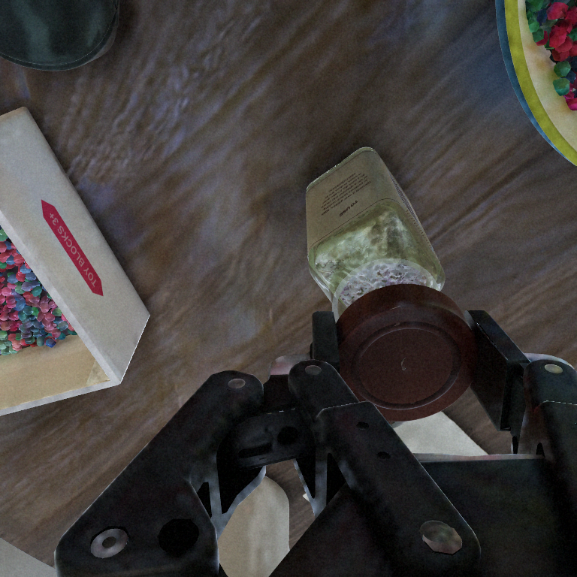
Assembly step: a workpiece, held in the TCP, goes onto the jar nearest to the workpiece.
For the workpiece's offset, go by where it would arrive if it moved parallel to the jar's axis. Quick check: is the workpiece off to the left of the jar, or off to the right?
It's off to the right.
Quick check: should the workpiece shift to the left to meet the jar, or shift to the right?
It should shift to the left.
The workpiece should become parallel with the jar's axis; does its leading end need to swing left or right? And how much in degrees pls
right, 1 deg
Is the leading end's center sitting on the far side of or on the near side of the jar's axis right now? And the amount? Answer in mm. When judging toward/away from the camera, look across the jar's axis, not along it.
far side, 2 mm
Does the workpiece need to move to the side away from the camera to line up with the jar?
No
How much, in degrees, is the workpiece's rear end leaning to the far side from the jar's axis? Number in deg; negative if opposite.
-2
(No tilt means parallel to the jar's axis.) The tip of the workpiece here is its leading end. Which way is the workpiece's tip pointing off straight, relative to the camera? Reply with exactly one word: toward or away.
away
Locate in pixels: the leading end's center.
[398, 343]
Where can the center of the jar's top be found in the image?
[385, 305]
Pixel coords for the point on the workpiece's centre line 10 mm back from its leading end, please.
[403, 363]
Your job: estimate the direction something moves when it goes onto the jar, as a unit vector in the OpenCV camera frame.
[0.01, -0.53, 0.85]
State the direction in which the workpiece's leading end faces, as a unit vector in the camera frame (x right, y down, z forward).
[0.01, -0.49, 0.87]
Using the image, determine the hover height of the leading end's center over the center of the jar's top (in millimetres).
20 mm
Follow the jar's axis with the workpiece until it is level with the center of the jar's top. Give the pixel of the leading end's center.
[388, 308]
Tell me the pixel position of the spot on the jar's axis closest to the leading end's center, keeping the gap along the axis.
[395, 339]
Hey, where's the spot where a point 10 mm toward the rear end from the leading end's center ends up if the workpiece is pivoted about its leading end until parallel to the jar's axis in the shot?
[403, 364]
